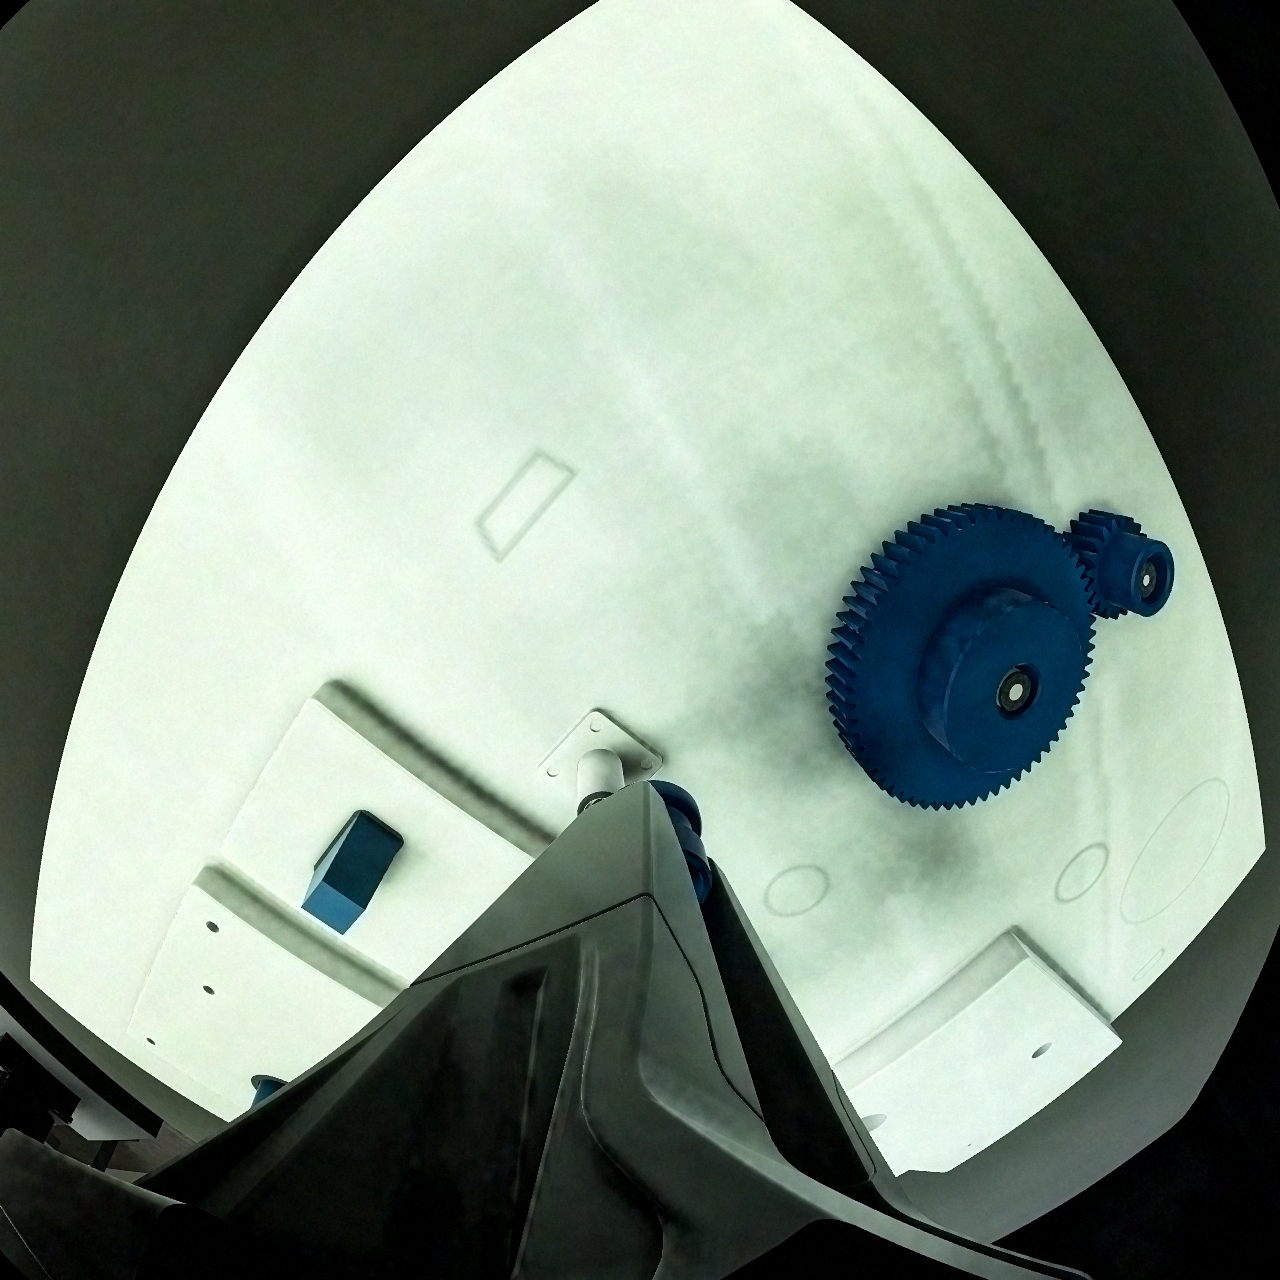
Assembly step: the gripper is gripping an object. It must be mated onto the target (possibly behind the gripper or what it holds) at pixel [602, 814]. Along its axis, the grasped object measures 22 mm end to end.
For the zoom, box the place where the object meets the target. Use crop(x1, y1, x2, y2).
crop(540, 680, 760, 900)
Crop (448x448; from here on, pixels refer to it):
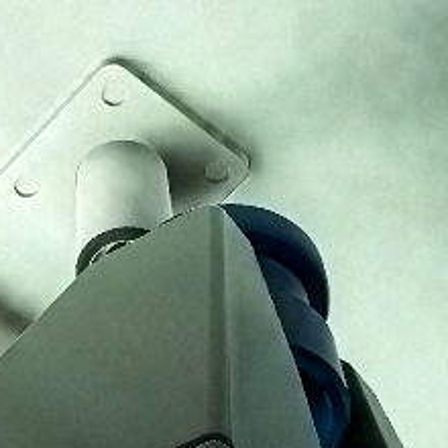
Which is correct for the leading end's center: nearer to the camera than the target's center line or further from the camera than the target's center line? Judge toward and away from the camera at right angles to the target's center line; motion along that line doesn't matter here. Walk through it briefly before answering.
Leading end at [224, 284], target at [127, 274]
Gap along the axis ≈ 9.5 mm
Pushed straight on, it lands at [211, 217]
Its miss has a component of 46.9 px nearer to the camera
Scale that way ≈ 10.44 px/mm
Offset = 46.9 / 10.44 = 4.5 mm
So: nearer
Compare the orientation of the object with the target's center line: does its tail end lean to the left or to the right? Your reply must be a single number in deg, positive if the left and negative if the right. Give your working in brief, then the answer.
Leading end at [224, 284]
10 mm back along its center line: [236, 372]
If it were straight, that would be at [239, 369]
The difference has a component of 3.2 px to the left
At about 15.29 px/mm, that's 3.2 / 15.29 = 0.2 mm
Its tail end leans asin(0.2 / 10) = 1° that way, so its leading end points to the right
So: 1
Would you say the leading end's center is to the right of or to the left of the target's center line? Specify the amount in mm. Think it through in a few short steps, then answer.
Leading end at [224, 284], target at [127, 274]
Gap along the axis ≈ 9.5 mm
Pushed straight on, it lands at [211, 217]
Its miss has a component of 90.0 px to the right
Scale that way ≈ 12.56 px/mm
Offset = 90.0 / 12.56 = 7.2 mm
So: right, 7.2 mm
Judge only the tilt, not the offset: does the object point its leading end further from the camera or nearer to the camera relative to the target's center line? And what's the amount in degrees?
nearer, 1°
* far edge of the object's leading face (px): [231, 362]
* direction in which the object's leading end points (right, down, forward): [-0.07, -0.32, 0.94]
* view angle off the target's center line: 34°
